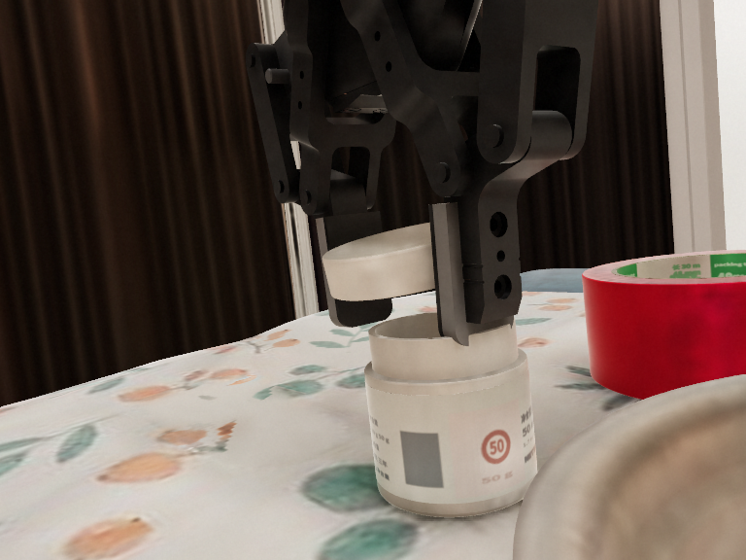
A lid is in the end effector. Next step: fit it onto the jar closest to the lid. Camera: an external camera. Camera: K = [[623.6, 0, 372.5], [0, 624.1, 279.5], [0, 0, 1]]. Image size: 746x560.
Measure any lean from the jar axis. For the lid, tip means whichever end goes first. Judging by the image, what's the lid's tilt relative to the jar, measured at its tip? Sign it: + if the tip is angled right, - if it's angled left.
6°
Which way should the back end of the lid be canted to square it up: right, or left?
It should be canted right.
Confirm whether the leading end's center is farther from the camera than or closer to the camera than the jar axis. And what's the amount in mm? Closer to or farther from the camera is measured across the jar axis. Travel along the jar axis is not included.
9 mm farther
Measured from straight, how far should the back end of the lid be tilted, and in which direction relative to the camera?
5°, away from the camera
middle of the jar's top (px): (440, 323)
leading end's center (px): (411, 275)
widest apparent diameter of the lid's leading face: 168 px
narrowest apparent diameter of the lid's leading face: 32 px
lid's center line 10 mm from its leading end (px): (405, 244)
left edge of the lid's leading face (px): (331, 292)
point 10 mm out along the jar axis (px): (437, 289)
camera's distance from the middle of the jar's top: 18.5 cm
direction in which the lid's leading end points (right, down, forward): [0.22, 0.96, 0.18]
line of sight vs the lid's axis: 79°
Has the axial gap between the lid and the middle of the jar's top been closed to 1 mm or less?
no
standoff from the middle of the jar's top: 14 mm
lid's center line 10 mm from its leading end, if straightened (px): (408, 243)
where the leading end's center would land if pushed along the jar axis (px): (416, 320)
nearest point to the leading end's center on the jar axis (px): (435, 276)
